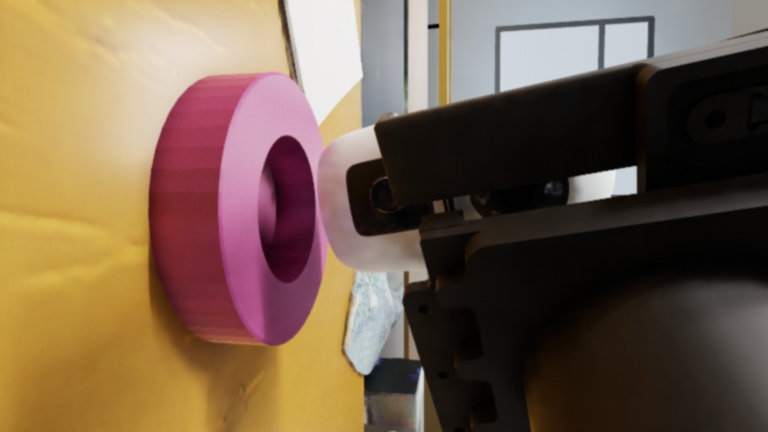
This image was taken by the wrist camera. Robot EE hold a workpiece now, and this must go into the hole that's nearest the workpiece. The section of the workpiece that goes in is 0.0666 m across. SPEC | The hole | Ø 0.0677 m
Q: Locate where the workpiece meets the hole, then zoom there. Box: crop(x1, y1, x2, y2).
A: crop(220, 140, 470, 390)
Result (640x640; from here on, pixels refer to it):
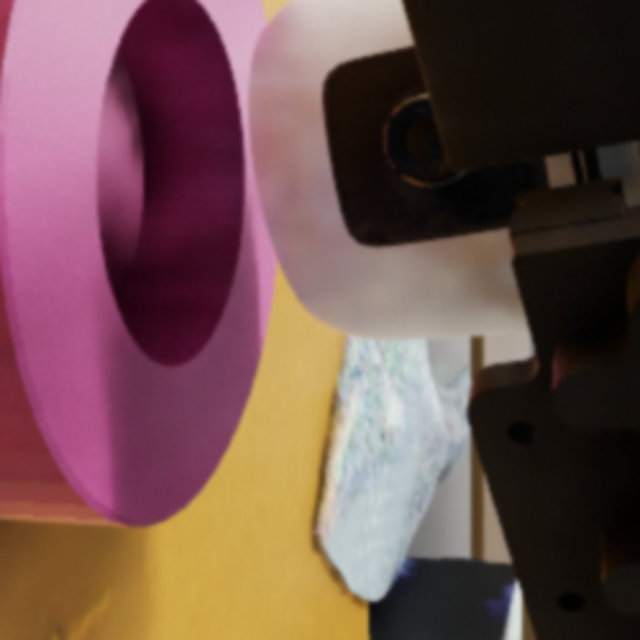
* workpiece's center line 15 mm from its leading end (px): [379, 158]
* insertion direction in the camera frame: [-0.98, -0.01, 0.18]
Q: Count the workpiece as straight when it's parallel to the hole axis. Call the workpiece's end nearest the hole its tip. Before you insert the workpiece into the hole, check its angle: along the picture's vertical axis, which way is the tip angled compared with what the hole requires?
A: Down
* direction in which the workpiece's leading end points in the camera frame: [-0.97, 0.17, 0.19]
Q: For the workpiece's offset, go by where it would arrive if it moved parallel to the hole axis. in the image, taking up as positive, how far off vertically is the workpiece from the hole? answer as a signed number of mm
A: +0.9 mm
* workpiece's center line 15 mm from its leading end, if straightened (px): [381, 173]
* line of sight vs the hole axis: 67.9°
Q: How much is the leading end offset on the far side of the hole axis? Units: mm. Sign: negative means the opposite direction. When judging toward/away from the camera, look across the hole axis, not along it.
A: 5.5
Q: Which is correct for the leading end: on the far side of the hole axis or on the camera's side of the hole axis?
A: far side
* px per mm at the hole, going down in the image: 5.5
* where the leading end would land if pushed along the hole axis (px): [194, 172]
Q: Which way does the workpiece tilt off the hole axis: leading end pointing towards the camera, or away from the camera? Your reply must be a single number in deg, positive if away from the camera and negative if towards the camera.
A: 1.0
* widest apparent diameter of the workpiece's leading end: 308 px
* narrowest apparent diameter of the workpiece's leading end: 91 px
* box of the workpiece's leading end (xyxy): [242, 21, 347, 324]
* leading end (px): [300, 173]
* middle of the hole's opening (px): [183, 177]
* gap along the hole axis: 20.5 mm
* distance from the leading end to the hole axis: 5.6 mm
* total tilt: 9.9°
